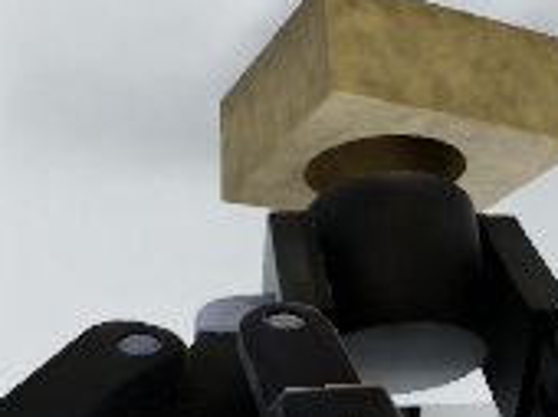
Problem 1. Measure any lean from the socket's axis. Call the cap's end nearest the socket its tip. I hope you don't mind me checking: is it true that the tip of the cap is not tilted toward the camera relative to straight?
Yes
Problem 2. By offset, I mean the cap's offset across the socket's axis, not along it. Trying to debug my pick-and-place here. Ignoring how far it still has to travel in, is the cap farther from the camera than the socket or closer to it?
Closer
